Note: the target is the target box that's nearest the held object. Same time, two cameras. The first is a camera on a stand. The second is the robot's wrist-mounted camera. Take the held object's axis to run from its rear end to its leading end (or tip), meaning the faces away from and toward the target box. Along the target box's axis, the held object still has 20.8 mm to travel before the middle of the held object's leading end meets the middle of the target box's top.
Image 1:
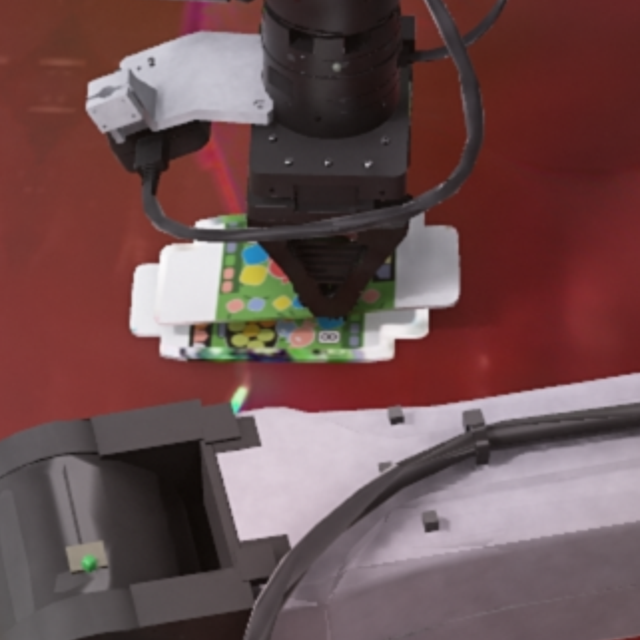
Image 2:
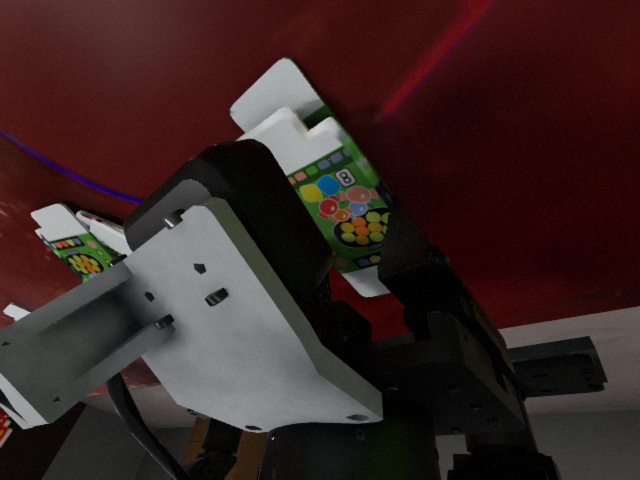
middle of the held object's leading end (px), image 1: [306, 264]
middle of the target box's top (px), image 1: [278, 309]
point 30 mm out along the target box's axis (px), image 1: [276, 261]
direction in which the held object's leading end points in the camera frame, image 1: [0.20, 0.66, 0.72]
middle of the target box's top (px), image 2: [325, 186]
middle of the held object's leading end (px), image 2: [344, 217]
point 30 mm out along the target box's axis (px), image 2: [318, 219]
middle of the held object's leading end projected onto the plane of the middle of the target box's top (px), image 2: [347, 195]
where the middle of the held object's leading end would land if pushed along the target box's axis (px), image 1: [308, 297]
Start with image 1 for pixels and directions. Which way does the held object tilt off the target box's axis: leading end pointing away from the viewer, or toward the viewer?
away
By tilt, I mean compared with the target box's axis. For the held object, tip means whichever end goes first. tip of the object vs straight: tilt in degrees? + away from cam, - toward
+5°
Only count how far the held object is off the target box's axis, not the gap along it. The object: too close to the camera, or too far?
Too far
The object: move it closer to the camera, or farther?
Closer
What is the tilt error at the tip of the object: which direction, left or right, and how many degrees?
Right, 6°
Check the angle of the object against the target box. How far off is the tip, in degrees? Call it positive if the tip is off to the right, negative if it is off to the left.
+6°
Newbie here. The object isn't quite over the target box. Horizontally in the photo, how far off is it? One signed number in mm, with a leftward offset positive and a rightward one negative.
-13 mm
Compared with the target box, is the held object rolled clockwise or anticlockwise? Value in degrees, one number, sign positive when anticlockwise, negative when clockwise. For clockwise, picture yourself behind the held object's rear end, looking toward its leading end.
1
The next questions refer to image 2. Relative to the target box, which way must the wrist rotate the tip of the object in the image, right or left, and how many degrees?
Left, 8 degrees
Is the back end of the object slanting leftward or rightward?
It slants leftward.
